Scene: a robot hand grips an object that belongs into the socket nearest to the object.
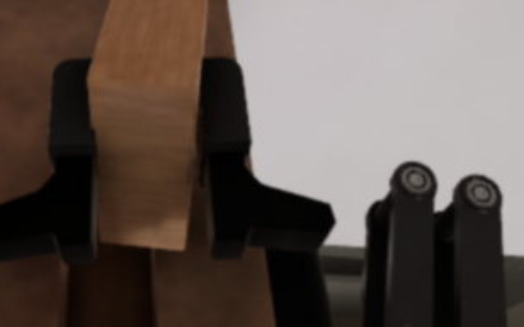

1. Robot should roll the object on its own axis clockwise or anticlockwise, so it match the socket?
anticlockwise
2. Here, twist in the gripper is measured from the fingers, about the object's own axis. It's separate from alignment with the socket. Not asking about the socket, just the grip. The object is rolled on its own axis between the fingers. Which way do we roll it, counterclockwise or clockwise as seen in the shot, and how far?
Counterclockwise, 9°
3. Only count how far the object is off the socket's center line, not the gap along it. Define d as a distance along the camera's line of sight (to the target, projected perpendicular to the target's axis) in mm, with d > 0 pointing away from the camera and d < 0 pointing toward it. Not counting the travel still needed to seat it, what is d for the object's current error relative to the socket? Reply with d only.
12
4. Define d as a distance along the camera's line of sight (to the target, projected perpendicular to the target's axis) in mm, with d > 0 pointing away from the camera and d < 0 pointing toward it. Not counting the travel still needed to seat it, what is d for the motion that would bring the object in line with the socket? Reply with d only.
-12
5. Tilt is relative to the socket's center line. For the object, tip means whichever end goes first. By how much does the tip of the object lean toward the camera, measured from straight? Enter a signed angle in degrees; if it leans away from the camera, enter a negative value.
11°
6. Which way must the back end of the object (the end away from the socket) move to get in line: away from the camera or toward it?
Toward it
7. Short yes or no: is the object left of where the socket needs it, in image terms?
No
